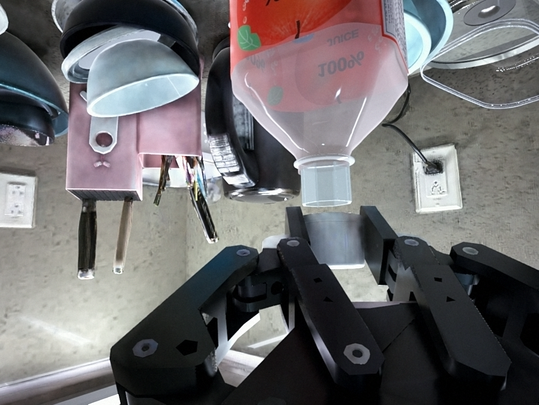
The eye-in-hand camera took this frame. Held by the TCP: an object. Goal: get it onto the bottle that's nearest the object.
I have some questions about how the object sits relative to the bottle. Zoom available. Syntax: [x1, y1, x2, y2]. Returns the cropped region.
[280, 170, 400, 290]
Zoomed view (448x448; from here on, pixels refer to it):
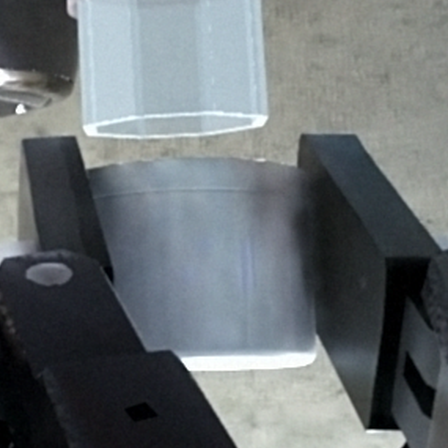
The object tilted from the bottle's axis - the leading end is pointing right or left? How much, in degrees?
Right, 0.3 degrees
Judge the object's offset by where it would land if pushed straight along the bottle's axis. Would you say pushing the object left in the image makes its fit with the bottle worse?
No
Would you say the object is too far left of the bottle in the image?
No
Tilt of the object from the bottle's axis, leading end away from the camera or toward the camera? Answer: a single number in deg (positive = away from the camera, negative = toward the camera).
5.7
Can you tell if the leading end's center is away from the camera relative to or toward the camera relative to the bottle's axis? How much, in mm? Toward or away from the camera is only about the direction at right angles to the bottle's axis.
Toward, 12.7 mm
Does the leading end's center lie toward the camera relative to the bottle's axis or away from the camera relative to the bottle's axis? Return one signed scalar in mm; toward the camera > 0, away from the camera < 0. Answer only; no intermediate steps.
12.7
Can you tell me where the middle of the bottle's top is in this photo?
[174, 126]
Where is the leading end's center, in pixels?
[181, 180]
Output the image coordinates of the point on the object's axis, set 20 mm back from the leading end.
[188, 335]
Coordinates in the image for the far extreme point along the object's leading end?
[182, 201]
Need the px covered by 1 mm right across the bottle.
7.1
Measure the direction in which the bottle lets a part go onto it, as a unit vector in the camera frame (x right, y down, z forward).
[-0.03, -0.99, 0.14]
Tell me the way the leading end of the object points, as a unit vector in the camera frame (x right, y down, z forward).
[0.00, -0.97, 0.23]
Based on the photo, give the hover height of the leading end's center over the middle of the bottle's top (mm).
8.8 mm
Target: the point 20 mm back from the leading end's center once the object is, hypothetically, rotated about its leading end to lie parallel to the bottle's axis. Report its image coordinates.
[189, 335]
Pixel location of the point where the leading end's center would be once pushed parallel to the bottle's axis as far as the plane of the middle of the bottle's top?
[178, 114]
